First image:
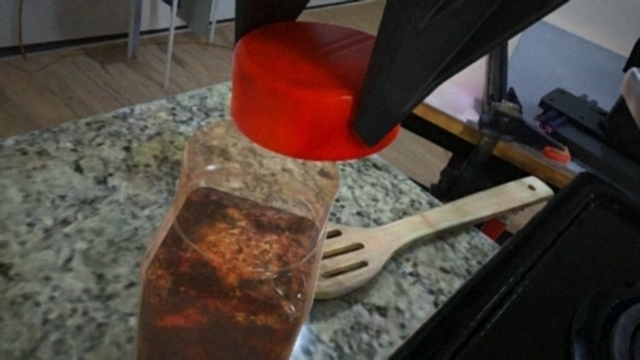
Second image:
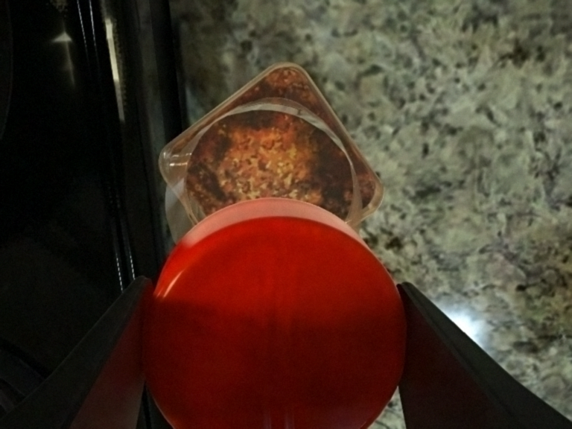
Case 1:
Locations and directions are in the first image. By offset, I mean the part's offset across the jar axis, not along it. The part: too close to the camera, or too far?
Too far
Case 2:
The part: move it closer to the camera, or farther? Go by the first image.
Closer
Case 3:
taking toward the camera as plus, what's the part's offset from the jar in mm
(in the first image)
-19.5 mm
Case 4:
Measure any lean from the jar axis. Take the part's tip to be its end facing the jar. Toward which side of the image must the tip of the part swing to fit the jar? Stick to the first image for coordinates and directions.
Left
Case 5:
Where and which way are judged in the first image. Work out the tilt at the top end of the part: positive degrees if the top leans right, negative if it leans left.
-10°
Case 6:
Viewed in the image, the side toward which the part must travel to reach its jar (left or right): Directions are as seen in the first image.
Left
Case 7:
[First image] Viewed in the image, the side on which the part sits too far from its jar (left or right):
Right
